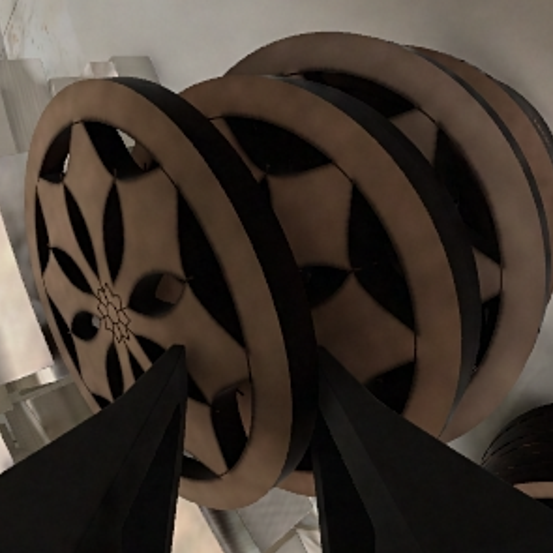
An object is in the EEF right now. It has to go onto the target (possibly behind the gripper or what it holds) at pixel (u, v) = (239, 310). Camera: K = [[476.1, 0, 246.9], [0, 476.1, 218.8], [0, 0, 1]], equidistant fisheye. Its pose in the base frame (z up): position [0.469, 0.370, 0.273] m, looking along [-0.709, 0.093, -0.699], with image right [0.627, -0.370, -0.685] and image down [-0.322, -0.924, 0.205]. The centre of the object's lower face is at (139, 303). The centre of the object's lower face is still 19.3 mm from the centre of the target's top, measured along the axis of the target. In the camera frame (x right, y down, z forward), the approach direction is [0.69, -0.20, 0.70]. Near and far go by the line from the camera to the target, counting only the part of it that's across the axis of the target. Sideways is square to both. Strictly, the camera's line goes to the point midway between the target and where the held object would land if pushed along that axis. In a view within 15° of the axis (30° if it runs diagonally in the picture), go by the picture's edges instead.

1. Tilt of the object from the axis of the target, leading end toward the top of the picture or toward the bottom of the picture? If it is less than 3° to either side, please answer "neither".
neither
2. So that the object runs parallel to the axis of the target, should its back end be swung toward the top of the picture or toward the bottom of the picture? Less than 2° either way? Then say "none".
none
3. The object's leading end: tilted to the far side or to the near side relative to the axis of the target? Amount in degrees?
Near side, 1°
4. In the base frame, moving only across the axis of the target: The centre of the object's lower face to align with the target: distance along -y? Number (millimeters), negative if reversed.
12.9
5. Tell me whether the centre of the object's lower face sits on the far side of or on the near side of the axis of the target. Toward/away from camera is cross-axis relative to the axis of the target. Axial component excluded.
Far side
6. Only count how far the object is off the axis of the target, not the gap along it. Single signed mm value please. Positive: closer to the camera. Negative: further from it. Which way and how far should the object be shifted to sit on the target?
20.2
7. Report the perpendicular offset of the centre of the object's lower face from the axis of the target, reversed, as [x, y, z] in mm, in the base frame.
[20.7, -12.9, 0.0]
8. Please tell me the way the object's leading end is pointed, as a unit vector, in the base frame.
[0.02, 0.02, -1.00]
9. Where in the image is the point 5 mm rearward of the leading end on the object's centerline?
(125, 308)
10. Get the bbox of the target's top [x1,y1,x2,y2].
[116, 75, 459, 498]
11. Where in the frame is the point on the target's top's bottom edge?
(324, 499)
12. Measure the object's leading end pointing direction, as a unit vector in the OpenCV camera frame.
[0.69, -0.23, 0.69]
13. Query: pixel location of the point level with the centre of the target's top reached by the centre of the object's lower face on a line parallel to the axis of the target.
(186, 285)
